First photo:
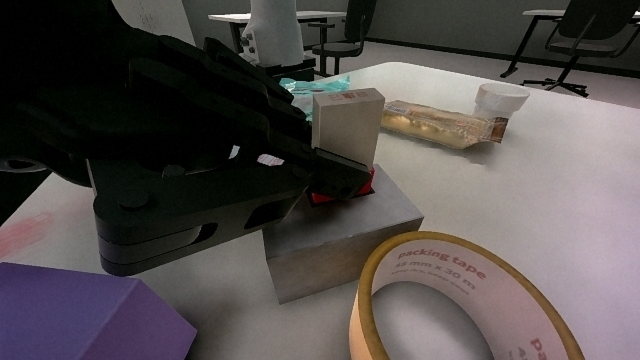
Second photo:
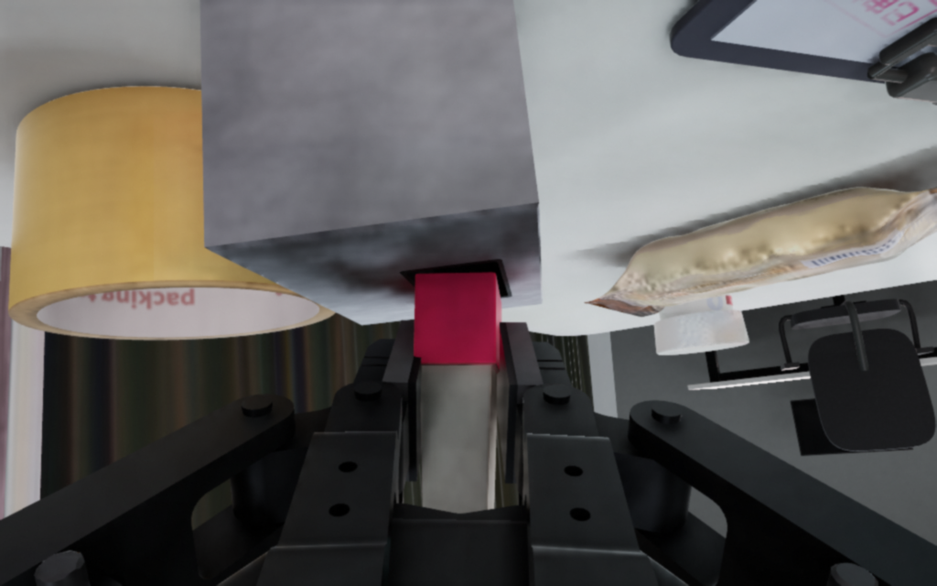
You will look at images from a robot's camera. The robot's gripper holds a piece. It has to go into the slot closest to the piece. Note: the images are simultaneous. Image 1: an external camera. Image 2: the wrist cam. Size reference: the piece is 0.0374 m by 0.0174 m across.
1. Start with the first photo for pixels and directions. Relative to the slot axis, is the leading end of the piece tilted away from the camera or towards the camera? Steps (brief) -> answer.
Leading end at x=338, y=188
50 mm back along its center line: x=346, y=121
If it were straight, that would be at x=343, y=116
The difference has a component of 4.0 px towards the camera
At about 0.83 px/mm, that's 4.0 / 0.83 = 4.8 mm
Its back end leans asin(4.8 / 50) = 6° that way, so its leading end points away from the camera
Answer: Away
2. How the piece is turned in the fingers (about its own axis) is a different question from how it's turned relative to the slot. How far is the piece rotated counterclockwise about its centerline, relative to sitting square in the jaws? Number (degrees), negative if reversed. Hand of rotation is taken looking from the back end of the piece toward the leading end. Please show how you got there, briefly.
Across its leading end, its midline runs from x=311, y=193 to x=364, y=183
Square in the fingers, that would run from x=310, y=191 to x=365, y=184
So it's rolled about 5° counterclockwise
Answer: 5
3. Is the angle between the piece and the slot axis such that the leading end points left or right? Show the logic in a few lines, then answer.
Leading end at x=338, y=188
50 mm back along its center line: x=346, y=121
If it were straight, that would be at x=343, y=116
The difference has a component of 3.0 px right
At about 1.96 px/mm, that's 3.0 / 1.96 = 1.5 mm
Its back end leans asin(1.5 / 50) = 2° that way, so its leading end points left
Answer: Left
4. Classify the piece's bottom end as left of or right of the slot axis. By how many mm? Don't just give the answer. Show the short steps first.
Leading end at x=338, y=188, slot at x=338, y=189
Gap along the axis ≈ 1.2 mm
Pushed straight in, it lands at x=338, y=189
Its miss has a component of 0.2 px left
Scale that way ≈ 1.5 px/mm
Offset = 0.2 / 1.5 = 0.1 mm
Answer: Left, 0.1 mm
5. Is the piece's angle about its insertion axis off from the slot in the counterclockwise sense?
No.
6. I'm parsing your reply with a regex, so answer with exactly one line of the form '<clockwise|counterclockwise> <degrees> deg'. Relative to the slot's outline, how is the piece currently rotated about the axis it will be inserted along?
clockwise 2 deg
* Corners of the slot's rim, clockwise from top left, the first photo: x=306, y=185, x=359, y=174, x=372, y=192, x=314, y=206
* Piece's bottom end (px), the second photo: x=463, y=290
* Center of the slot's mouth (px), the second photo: x=463, y=285
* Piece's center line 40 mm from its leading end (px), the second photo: x=462, y=461
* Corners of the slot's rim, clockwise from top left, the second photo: x=405, y=273, x=497, y=261, x=508, y=295, x=436, y=304
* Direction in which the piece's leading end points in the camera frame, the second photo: [0.00, -0.98, 0.20]
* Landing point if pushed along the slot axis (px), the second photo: x=462, y=285
